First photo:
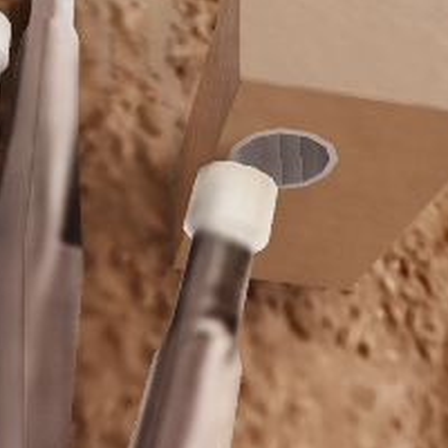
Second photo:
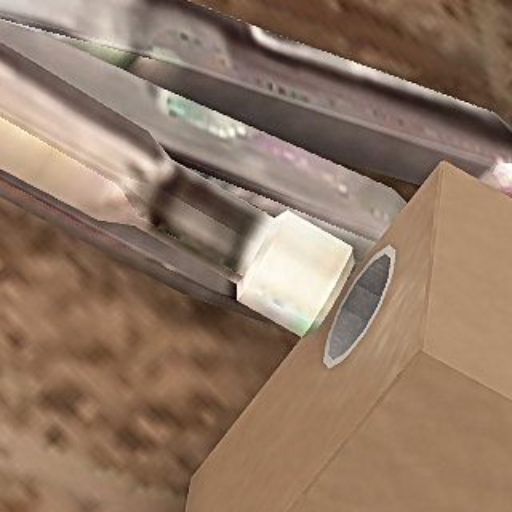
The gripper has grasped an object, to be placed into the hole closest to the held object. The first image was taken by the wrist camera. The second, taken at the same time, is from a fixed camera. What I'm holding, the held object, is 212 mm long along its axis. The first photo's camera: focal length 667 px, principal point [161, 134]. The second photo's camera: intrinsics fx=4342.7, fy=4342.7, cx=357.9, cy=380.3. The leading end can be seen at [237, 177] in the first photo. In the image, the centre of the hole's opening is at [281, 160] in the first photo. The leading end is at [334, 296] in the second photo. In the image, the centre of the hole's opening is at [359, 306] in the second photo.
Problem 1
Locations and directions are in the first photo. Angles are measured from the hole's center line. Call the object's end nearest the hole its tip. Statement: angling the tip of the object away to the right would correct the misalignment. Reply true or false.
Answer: false
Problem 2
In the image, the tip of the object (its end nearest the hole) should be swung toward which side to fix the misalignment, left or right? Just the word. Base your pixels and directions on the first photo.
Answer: left
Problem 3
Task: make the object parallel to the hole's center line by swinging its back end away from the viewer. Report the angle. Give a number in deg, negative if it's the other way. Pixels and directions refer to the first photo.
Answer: -3
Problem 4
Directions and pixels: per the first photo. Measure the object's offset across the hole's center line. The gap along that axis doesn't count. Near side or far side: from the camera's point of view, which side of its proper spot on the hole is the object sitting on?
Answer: Far side
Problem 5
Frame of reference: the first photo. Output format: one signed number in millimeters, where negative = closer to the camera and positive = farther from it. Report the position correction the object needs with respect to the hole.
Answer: -4.2
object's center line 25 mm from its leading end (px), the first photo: [217, 269]
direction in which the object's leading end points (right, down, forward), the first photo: [0.25, -0.82, 0.52]
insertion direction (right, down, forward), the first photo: [0.07, -0.80, 0.60]
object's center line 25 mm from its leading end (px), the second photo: [221, 232]
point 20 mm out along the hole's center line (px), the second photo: [269, 257]
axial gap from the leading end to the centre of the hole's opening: 2.1 mm
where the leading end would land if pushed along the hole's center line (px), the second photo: [344, 301]
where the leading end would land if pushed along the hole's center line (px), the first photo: [237, 170]
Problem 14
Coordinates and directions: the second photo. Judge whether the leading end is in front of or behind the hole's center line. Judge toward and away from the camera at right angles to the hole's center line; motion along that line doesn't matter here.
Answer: behind
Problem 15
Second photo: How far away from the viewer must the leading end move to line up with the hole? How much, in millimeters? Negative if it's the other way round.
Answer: -11.7
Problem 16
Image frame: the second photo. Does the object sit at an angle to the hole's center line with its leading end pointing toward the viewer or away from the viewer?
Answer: toward
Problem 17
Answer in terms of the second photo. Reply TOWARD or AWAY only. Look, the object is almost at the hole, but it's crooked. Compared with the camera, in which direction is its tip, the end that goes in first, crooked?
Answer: TOWARD
